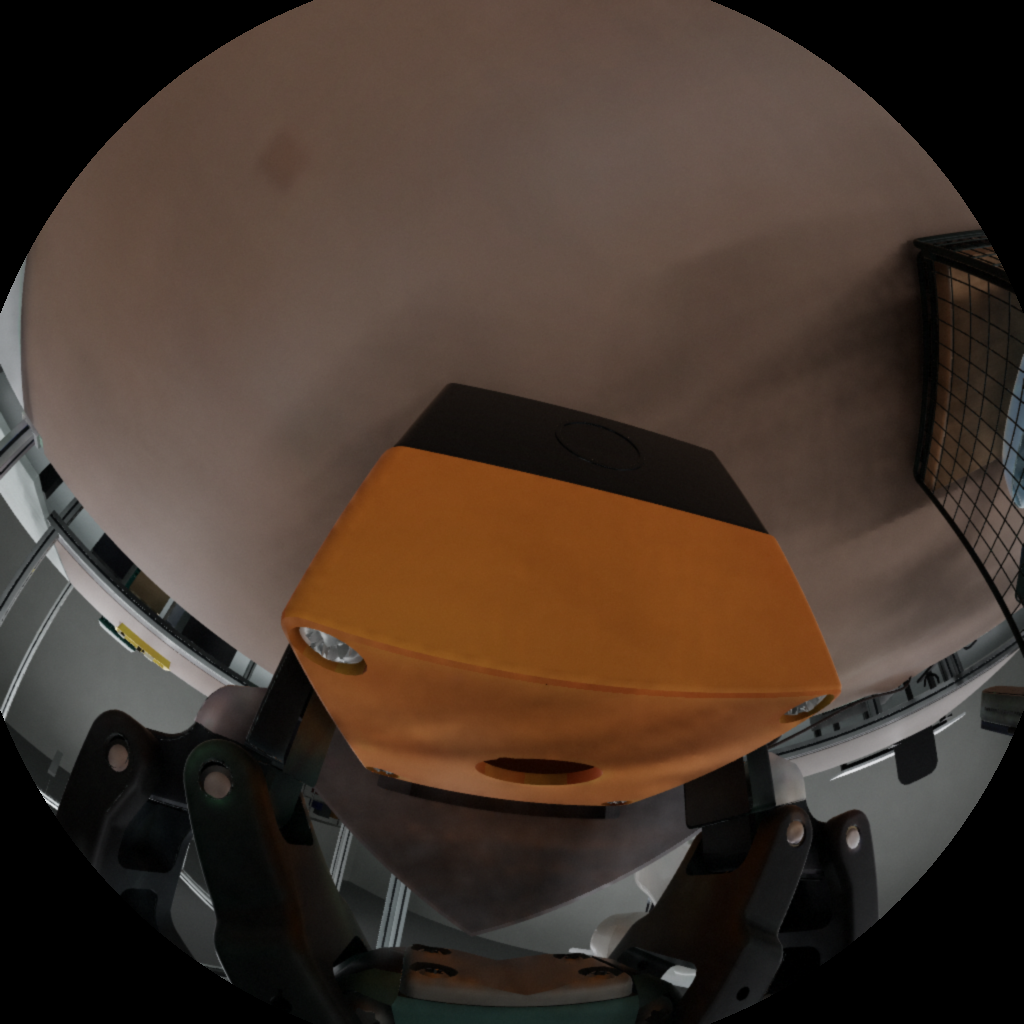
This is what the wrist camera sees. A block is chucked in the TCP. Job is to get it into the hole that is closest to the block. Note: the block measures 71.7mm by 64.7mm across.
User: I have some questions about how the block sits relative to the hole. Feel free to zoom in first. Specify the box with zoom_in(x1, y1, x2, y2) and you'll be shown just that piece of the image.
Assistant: zoom_in(220, 360, 800, 940)
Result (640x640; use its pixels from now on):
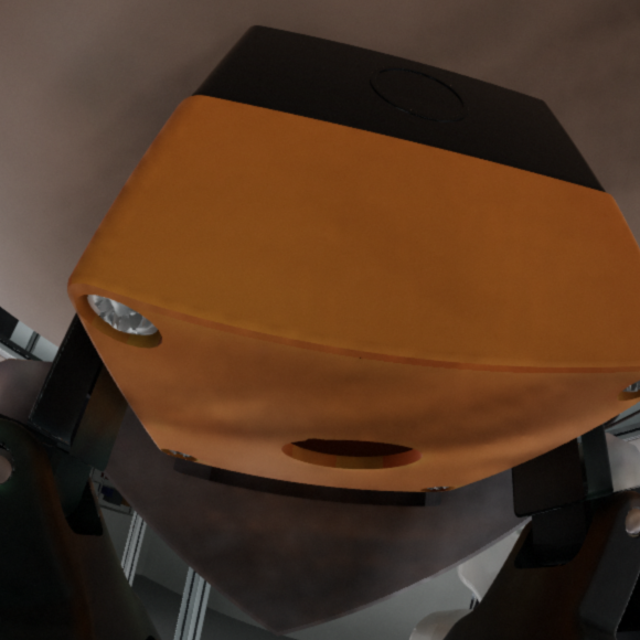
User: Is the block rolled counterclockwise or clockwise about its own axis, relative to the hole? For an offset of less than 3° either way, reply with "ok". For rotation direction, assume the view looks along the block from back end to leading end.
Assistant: ok
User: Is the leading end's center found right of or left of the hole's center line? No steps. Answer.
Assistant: right
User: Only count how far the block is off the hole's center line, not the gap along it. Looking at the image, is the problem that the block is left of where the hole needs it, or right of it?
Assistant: It's right of it.
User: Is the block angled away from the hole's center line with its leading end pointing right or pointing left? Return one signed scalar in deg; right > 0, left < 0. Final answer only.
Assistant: -16
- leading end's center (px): (322,370)
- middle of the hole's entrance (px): (317,387)
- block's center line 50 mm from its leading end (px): (379,261)
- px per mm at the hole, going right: 3.3
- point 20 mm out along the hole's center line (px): (310,364)
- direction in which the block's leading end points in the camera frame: [-0.20, 0.76, 0.62]
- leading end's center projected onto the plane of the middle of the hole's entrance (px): (327,388)
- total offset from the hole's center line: 3.0 mm
